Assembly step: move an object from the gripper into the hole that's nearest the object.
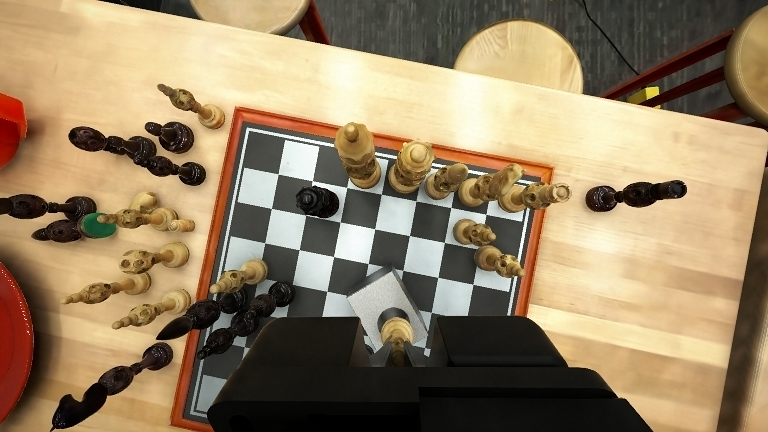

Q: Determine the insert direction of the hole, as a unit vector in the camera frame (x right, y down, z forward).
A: [0.02, 0.02, 1.00]

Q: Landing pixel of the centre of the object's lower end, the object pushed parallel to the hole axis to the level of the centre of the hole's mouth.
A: [396, 328]

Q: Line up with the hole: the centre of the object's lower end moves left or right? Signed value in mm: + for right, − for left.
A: -2.2

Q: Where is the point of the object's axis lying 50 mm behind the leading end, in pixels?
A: [397, 353]

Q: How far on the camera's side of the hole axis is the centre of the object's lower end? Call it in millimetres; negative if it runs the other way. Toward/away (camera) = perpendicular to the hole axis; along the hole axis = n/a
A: -4.1

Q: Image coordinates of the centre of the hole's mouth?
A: [393, 324]

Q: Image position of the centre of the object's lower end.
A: [396, 334]

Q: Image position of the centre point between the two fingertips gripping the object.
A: [397, 346]

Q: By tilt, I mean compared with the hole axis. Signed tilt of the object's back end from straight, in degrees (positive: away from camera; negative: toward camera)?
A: -13°

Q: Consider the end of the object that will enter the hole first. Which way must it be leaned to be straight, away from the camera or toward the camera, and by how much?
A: Toward the camera, 13°

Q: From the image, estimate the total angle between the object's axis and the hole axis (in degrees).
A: 13 degrees
